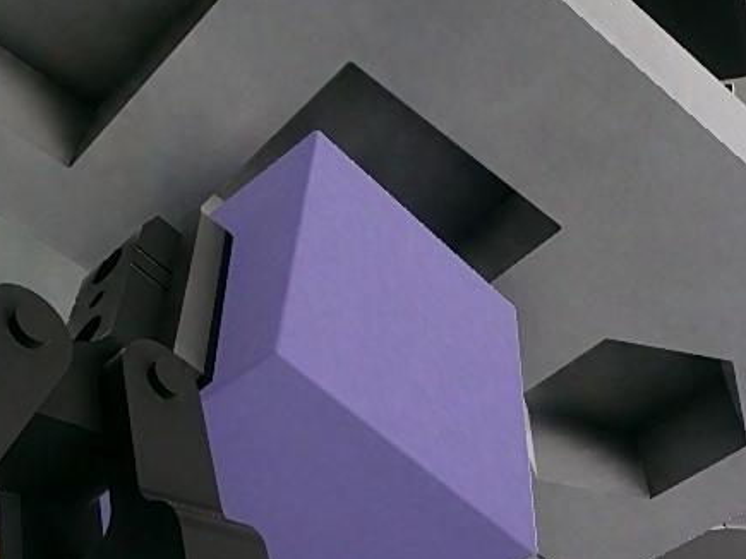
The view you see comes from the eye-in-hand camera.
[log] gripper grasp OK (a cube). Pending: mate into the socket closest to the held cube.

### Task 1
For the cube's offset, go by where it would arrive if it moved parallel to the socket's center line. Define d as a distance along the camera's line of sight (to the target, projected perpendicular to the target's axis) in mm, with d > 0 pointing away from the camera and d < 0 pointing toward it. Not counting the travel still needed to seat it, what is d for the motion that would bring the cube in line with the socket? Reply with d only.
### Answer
-7.4
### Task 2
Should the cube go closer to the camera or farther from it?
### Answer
Closer
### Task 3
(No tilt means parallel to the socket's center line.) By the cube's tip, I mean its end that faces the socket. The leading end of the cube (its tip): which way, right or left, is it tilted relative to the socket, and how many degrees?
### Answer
Right, 2.0°
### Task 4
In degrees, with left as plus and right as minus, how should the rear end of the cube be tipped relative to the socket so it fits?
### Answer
-2.0°
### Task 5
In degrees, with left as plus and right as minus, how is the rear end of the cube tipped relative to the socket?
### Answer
+2.0°
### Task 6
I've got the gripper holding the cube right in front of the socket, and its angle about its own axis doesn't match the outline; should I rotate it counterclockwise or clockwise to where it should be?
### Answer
Rotate it 4.7° counterclockwise.
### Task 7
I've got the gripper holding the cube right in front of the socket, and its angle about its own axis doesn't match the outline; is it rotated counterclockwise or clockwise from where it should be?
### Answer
It's rotated 4.7° clockwise from where it should be.
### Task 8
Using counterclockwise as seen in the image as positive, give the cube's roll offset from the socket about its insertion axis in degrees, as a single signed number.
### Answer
-4.7
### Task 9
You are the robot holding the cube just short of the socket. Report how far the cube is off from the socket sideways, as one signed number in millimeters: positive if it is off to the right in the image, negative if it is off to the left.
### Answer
-7.5 mm
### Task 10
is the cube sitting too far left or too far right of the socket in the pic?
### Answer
too far left
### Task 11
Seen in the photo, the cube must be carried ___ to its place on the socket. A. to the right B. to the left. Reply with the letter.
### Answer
A
